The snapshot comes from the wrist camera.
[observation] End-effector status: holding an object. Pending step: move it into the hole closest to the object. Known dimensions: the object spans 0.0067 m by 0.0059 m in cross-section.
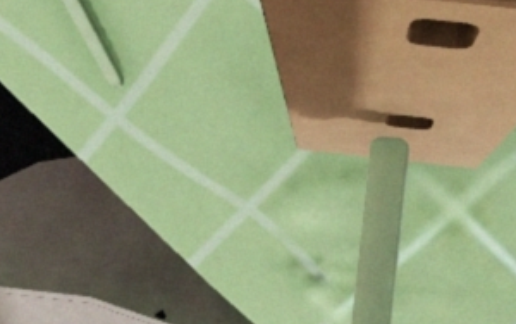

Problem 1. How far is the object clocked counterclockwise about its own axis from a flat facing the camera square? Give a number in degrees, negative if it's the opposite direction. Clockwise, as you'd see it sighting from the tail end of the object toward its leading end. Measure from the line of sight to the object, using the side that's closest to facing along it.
6
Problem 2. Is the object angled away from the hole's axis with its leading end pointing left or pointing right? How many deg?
0°
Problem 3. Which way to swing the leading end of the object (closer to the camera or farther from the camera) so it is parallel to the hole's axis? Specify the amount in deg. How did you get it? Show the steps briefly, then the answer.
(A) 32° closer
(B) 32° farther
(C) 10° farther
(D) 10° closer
If it were straight, the object would be seen about 75° from end-on
It's seen about 65° from end-on
Its tail end leans 75 - 65 = 10° closer to the camera, so its leading end points farther from the camera
Answer: D
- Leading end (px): (390, 142)
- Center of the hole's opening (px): (409, 122)
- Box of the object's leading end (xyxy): [370, 134, 410, 150]
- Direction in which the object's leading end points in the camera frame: [0.11, -0.97, 0.22]
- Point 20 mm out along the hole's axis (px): (397, 233)
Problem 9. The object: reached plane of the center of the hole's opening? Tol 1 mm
No
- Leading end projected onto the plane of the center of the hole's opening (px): (393, 118)
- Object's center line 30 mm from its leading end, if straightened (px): (372, 312)
